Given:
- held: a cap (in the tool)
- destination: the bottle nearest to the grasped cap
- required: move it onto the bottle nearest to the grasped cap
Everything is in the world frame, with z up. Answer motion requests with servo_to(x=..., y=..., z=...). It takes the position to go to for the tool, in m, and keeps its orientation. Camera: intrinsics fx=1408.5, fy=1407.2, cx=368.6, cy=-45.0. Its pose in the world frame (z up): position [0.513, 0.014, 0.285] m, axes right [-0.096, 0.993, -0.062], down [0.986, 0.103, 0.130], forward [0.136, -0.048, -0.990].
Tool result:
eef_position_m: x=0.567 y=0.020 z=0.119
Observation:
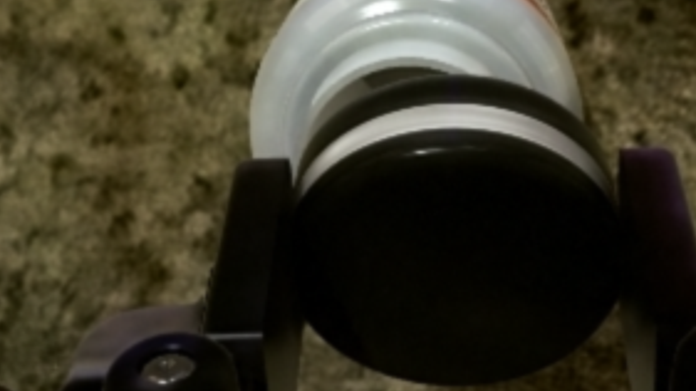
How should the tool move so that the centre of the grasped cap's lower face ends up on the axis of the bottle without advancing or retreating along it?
servo_to(x=0.568, y=0.014, z=0.119)
